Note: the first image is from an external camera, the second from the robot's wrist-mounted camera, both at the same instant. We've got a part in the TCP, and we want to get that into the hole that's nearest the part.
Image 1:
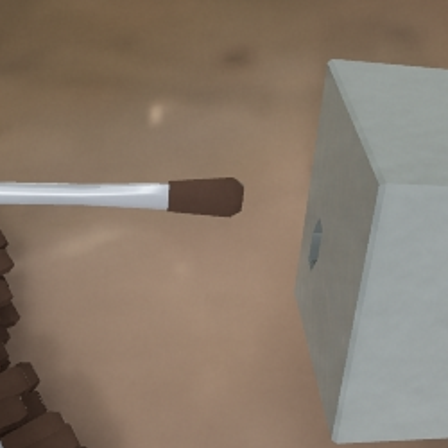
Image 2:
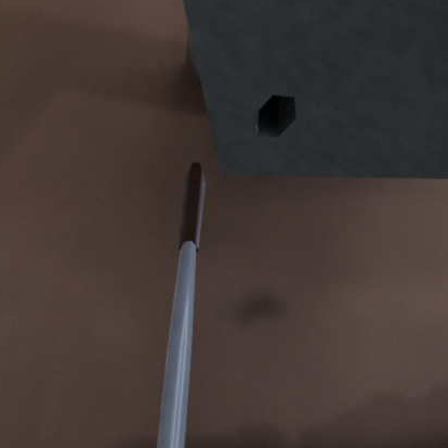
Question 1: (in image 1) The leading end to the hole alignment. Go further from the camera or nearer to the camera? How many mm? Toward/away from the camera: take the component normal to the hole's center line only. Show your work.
Image 1: leading end at (242, 197), hole at (315, 245)
Image 2: leading end at (195, 171), hole at (275, 116)
Let g be the gap along the axis, d the offset away from image 1's camera, and s the offset downward in image 1
s ≈ -6.2 mm
In image 1 it looks 10.2 mm out along the axis: 0.98 g + 0.21 d = 10.2
In image 2 it looks -9.0 mm across the axis (right is positive): -0.8 d + 0.6 s = -9.0
Solving: g = 9.0 mm, d = 6.6 mm
Answer: 6.6 mm nearer

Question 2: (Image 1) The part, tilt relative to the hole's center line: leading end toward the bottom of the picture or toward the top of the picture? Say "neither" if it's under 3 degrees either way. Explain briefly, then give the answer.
Leading end at (242, 197)
30 mm back along its center line: (5, 193)
If it were straight, that would be at (6, 188)
The difference has a component of 4.9 px toward the bottom of the picture
At about 7.77 px/mm, that's 4.9 / 7.77 = 0.6 mm
Its back end leans asin(0.6 / 30) = 1° that way, so its leading end points toward the top of the picture
Answer: neither

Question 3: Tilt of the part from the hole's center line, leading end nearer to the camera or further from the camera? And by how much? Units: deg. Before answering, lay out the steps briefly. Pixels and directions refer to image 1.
If it were straight, the part would be seen about 82° from end-on
It's seen about 82° from end-on
Its back end leans 82 - 82 = 0°
Answer: 0 degrees

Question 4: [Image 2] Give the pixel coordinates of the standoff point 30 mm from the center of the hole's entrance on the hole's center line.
(263, 357)

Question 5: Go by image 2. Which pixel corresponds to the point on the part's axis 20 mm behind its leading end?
(180, 337)

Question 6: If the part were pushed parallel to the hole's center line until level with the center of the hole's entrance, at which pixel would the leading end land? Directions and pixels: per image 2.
(202, 108)

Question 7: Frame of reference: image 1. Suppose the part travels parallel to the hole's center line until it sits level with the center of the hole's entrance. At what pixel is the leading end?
(306, 200)
